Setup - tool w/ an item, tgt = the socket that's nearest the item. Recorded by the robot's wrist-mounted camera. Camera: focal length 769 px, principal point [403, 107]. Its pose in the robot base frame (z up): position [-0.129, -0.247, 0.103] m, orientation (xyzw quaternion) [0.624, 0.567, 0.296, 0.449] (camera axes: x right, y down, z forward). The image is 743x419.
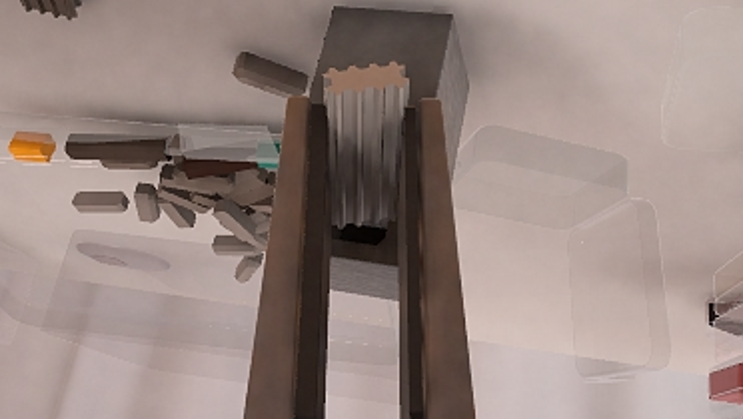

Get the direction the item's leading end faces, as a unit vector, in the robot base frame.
[0.92, -0.16, 0.36]

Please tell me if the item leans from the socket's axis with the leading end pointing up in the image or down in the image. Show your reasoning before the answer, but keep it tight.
Leading end at [364, 211]
30 mm back along its center line: [365, 103]
If it were straight, that would be at [323, 153]
The difference has a component of 53.5 px up in the image
At about 5.28 px/mm, that's 53.5 / 5.28 = 10.1 mm
Its rear end leans asin(10.1 / 30) = 20° that way, so its leading end points down in the image
Final answer: Down

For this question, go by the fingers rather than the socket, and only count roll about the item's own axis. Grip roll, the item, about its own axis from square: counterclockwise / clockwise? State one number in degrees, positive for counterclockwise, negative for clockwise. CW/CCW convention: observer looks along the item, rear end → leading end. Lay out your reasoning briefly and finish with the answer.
Across its leading end, its midline runs from [329, 216] to [398, 206]
Square in the fingers, that would run from [329, 211] to [399, 211]
So it's rolled about 11° counterclockwise
Final answer: 11

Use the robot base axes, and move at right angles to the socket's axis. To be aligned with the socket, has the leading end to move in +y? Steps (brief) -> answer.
Move right ≈ -6.1 mm, along [0.00, 0.99, -0.14]
Move down in the image ≈ -2.9 mm, along [0.00, 0.14, 0.99]
y: -6.1 × 0.99 + -2.9 × 0.14 = -6.4 mm
Final answer: No

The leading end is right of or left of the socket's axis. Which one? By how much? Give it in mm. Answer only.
Right, 6.1 mm

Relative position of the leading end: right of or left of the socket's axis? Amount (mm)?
Right, 6.1 mm

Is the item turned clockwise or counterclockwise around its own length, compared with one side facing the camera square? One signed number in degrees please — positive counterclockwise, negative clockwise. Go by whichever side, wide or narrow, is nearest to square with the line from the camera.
11

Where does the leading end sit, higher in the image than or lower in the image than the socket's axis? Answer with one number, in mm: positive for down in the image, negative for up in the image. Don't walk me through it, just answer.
2.9

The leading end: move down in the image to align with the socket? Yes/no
No

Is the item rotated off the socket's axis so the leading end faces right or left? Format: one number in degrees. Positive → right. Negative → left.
-12

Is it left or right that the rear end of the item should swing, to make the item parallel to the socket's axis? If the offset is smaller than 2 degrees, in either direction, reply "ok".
Left

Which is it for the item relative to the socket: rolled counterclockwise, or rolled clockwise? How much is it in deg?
Counterclockwise, 25 degrees

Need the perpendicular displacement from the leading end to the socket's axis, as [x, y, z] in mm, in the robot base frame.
[0.0, -6.4, -2.0]
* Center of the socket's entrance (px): [350, 218]
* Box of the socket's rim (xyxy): [308, 192, 392, 246]
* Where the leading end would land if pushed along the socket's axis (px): [377, 229]
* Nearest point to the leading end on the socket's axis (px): [335, 199]
